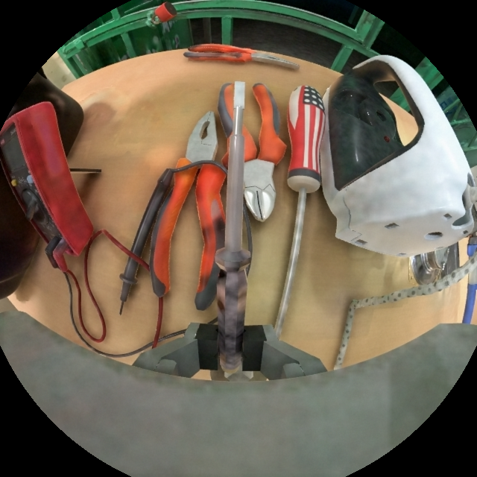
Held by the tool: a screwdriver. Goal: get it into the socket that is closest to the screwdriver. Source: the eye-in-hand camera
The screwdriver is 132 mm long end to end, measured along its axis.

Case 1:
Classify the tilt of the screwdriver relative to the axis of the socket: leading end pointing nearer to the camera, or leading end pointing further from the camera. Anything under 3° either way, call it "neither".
neither
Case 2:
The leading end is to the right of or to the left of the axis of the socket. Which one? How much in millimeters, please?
5.0 mm left
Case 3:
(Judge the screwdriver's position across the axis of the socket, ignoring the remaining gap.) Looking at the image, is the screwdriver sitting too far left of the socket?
Yes
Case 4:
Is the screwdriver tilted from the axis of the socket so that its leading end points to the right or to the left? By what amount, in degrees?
0.6° left
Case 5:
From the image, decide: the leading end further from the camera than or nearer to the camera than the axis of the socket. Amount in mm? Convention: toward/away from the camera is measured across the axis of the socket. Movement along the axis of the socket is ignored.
2.6 mm further
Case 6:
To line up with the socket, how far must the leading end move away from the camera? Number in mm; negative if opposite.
-2.6
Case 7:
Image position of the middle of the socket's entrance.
(238, 372)
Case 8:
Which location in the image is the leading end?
(230, 367)
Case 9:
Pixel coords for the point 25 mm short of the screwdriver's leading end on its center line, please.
(230, 342)
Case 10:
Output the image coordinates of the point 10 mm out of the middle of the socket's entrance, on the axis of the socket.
(239, 363)
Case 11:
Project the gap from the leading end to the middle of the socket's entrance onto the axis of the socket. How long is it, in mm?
1.4 mm
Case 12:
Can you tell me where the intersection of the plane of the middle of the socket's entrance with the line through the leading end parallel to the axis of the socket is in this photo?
(230, 368)
